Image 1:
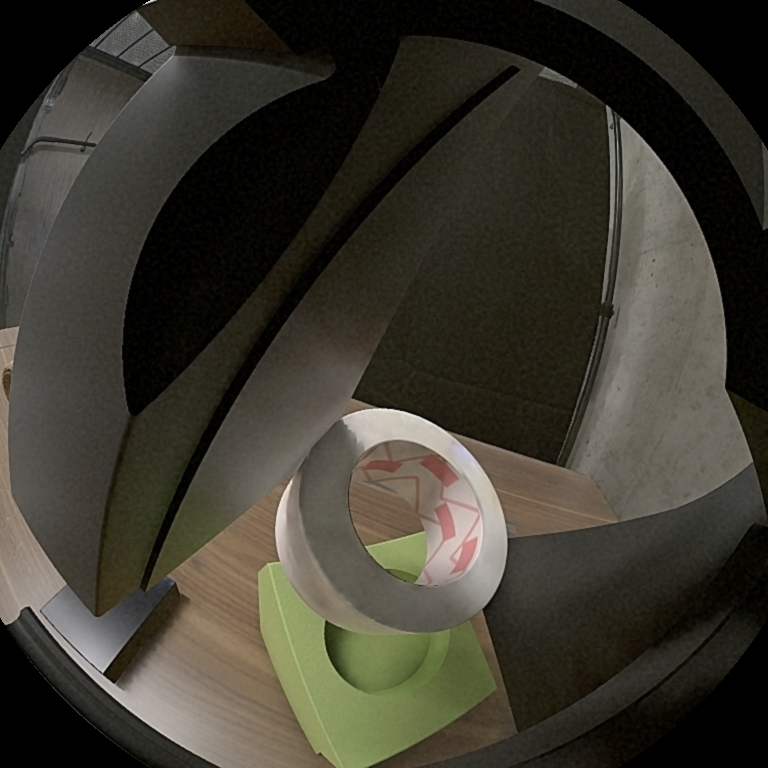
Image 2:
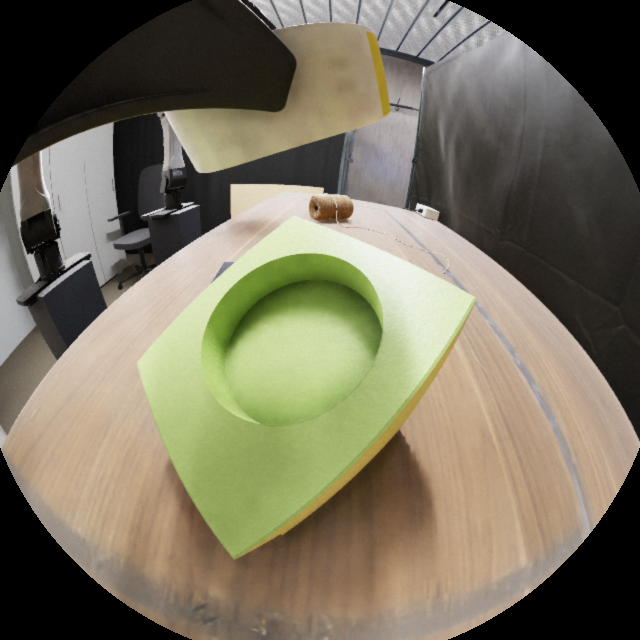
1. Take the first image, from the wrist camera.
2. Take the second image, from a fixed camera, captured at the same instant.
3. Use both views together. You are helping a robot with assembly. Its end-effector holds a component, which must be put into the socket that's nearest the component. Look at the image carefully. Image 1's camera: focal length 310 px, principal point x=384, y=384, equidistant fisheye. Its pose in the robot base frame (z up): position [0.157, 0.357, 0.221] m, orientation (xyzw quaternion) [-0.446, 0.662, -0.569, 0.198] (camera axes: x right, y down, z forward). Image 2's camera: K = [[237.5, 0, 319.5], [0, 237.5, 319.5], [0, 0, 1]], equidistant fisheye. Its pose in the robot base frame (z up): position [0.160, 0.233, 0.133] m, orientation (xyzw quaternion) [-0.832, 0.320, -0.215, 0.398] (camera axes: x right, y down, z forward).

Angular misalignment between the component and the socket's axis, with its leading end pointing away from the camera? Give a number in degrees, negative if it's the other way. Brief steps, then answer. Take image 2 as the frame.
If it were straight, the component would be seen about 82° from end-on
It's seen about 81° from end-on
Its rear end leans 82 - 81 = 1° closer to the camera, so its leading end points farther from the camera
Answer: 1

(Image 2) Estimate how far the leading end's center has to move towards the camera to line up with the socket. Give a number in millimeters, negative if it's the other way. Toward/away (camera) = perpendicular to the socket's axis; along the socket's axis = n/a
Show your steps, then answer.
Image 2: leading end at x=288, y=126, socket at x=280, y=323
Image 1: leading end at x=375, y=536, socket at x=393, y=632
Let g be the gap along the axis, d the offset away from image 2's camera, and s the offset to the right in image 2
s ≈ 29.2 mm
In image 2 it looks 52.2 mm out along the axis: 0.64 g + 0.74 d - 0.22 s = 52.2
In image 1 it looks -5.6 mm out along the axis: 0.49 g - 0.87 d + 0.08 s = -5.6
Solving: g = 49.1 mm, d = 36.8 mm
Answer: 36.8

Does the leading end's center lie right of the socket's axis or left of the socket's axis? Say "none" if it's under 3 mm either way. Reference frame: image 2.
Right

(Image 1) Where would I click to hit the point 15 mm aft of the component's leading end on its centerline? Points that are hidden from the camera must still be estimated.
x=398, y=523

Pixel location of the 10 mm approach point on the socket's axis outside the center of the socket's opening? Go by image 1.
x=404, y=632

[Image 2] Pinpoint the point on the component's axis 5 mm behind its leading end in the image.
x=284, y=114

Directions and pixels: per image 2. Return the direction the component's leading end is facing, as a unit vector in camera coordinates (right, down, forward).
[0.24, 0.52, 0.82]

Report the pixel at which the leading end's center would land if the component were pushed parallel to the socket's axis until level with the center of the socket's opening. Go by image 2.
x=324, y=232

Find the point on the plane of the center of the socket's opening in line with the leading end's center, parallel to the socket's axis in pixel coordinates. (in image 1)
x=327, y=562

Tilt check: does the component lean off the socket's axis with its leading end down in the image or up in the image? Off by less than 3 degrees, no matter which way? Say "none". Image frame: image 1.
none
